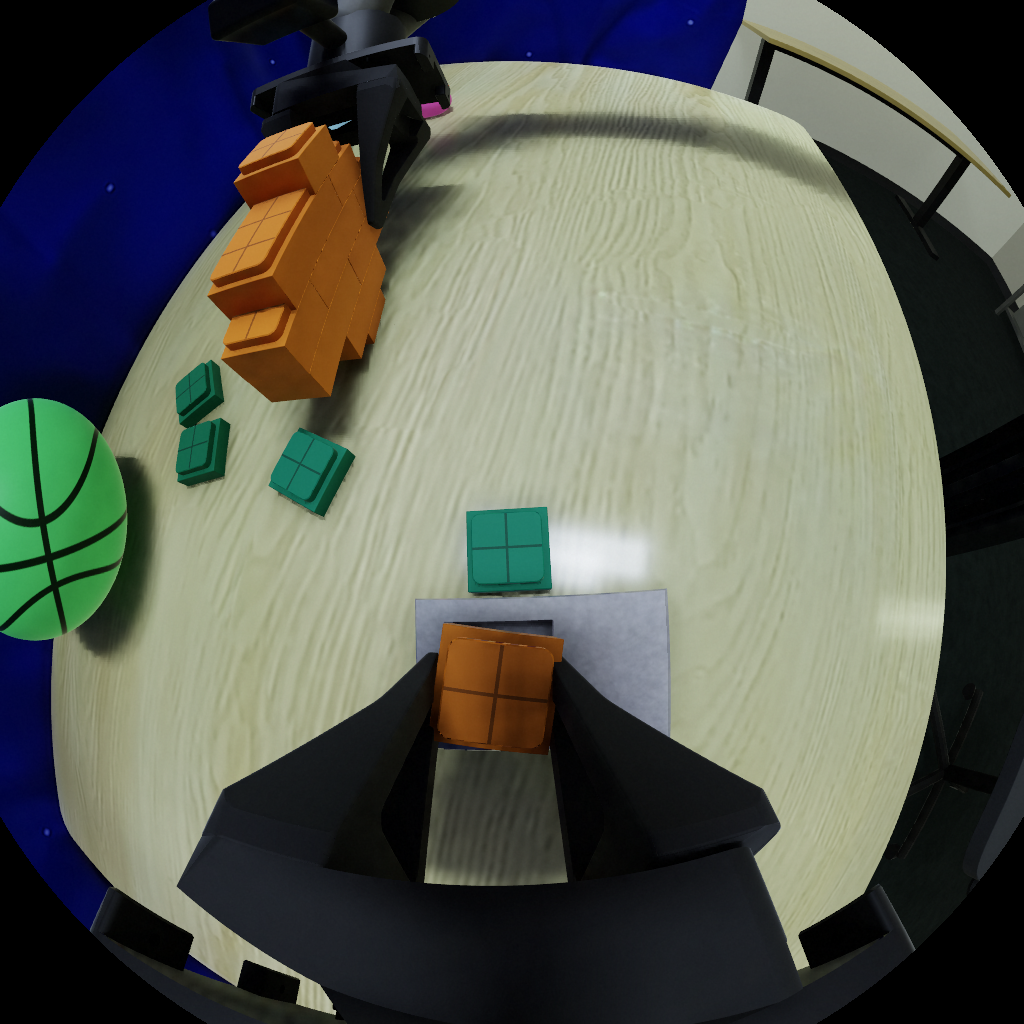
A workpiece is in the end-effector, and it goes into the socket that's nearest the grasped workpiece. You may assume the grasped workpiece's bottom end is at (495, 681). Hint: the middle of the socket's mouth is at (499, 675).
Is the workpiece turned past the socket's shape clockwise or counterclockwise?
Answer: clockwise

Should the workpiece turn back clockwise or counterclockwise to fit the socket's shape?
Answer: counterclockwise

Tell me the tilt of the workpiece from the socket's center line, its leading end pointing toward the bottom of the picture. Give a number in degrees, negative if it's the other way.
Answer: 2

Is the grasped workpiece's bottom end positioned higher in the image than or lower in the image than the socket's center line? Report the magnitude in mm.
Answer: 0 mm

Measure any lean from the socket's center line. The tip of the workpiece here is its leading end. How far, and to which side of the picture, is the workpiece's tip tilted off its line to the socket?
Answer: 6° to the left

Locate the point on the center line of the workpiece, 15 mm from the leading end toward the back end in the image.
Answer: (495, 689)

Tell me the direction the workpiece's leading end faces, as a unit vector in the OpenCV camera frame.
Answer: [-0.04, 0.26, 0.96]

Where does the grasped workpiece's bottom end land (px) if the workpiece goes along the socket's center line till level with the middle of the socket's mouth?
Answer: (498, 677)

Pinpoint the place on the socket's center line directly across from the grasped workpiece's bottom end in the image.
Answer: (496, 679)

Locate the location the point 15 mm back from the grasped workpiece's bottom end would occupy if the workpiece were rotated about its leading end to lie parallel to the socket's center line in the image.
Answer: (489, 691)
